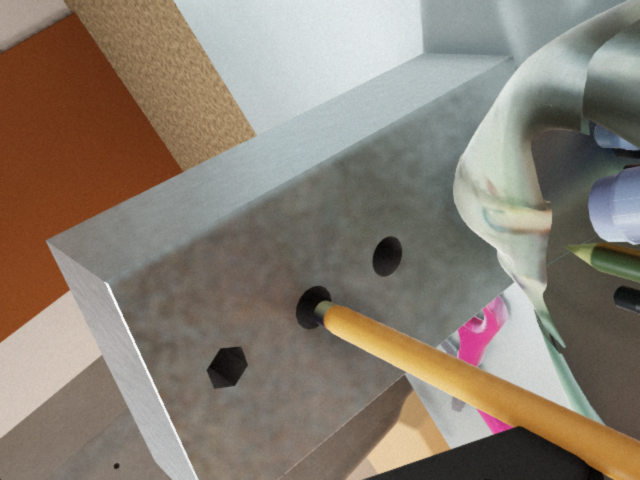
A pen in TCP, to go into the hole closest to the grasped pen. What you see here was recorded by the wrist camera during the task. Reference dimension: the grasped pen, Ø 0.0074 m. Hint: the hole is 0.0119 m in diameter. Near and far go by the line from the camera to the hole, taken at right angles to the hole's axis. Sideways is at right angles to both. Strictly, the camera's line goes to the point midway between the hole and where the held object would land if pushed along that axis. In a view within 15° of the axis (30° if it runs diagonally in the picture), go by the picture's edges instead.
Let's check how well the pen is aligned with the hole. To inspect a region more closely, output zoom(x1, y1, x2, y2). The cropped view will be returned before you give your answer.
zoom(240, 240, 400, 400)
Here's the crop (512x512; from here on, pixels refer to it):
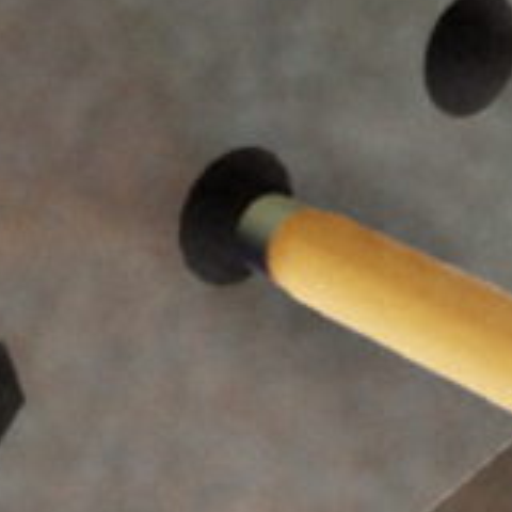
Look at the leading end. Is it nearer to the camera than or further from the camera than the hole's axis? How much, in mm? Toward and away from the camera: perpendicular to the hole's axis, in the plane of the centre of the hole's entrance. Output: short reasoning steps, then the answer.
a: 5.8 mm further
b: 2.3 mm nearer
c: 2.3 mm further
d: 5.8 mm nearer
Leading end at (259, 228), hole at (236, 216)
Gap along the axis ≈ 0.6 mm
Pushed straight in, it lands at (254, 225)
Its miss has a component of 19.8 px further from the camera
Scale that way ≈ 8.64 px/mm
Offset = 19.8 / 8.64 = 2.3 mm
Answer: c
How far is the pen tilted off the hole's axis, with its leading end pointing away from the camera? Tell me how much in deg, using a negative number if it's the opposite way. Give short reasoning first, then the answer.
If it were straight, the pen would be seen about 45° from end-on
It's seen about 41° from end-on
Its tail end leans 45 - 41 = 4° nearer to the camera, so its leading end points further from the camera
Answer: +4
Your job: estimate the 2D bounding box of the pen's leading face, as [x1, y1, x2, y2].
[227, 189, 290, 266]
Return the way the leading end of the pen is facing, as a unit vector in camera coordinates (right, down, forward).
[-0.59, -0.21, 0.78]
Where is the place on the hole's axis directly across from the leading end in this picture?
(241, 219)
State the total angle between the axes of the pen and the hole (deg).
4
